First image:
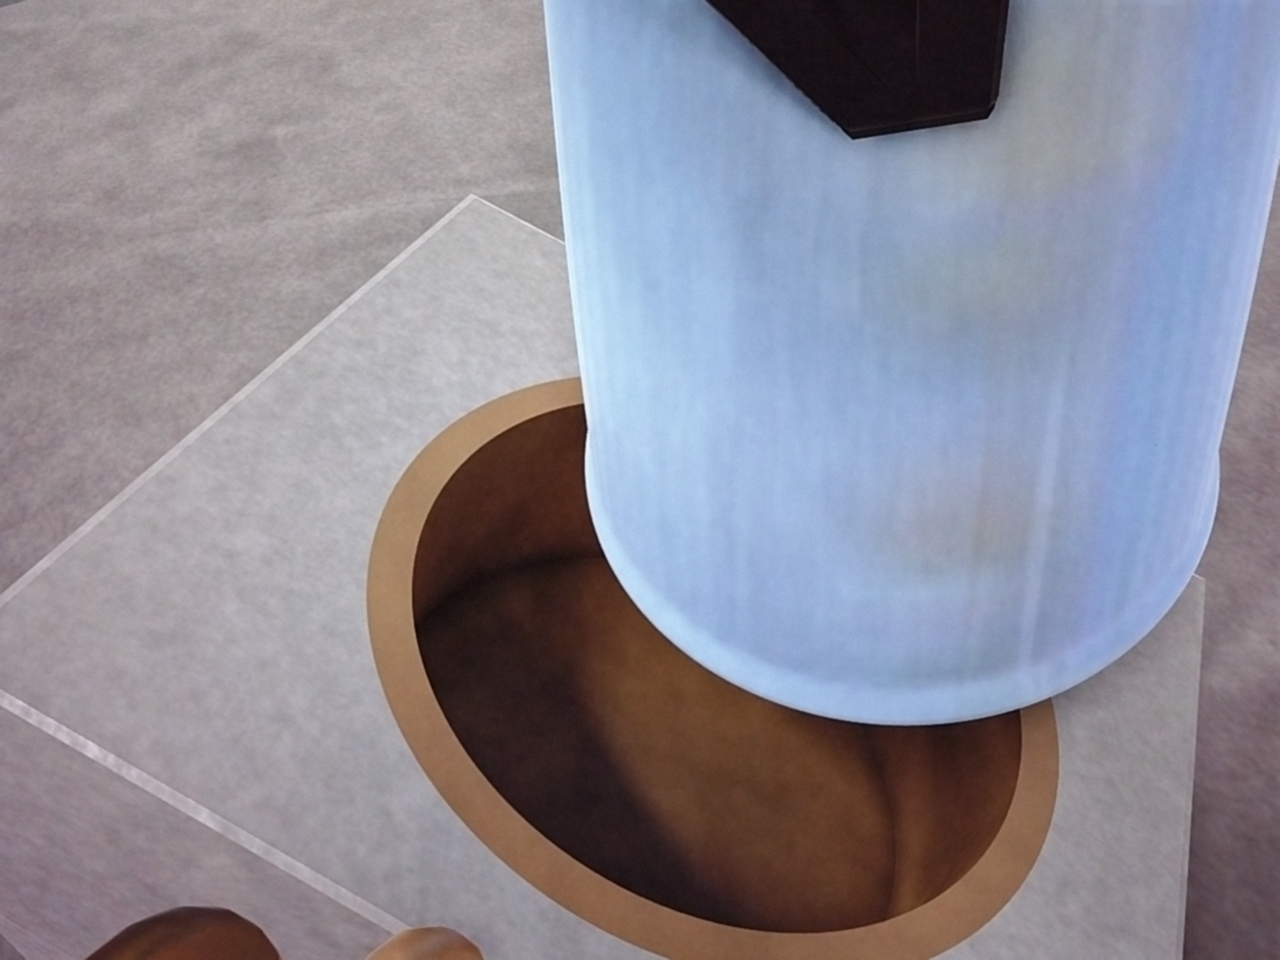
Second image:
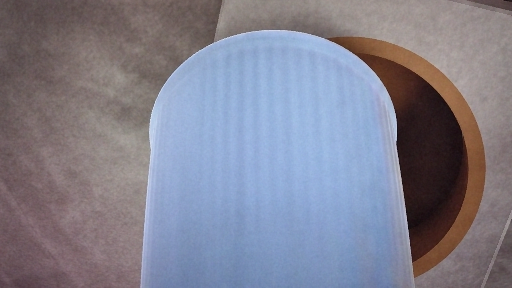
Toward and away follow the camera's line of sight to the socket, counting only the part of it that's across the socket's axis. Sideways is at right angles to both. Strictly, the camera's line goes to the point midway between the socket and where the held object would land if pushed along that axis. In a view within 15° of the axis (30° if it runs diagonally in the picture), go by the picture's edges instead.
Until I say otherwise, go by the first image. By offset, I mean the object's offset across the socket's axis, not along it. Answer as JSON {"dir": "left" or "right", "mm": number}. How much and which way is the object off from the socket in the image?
{"dir": "right", "mm": 5.1}
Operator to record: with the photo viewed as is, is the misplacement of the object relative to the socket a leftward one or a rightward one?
Rightward
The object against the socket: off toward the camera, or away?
away
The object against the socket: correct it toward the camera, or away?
toward the camera
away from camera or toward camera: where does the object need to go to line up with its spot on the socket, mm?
toward camera, 25.4 mm
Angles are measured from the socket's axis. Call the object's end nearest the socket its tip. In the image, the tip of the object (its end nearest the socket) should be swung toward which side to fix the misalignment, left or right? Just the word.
left
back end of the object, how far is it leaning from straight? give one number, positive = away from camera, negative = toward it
-23°
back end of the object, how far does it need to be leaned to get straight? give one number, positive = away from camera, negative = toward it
+23°
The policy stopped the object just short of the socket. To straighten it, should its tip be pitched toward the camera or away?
Its tip should be pitched toward the camera.
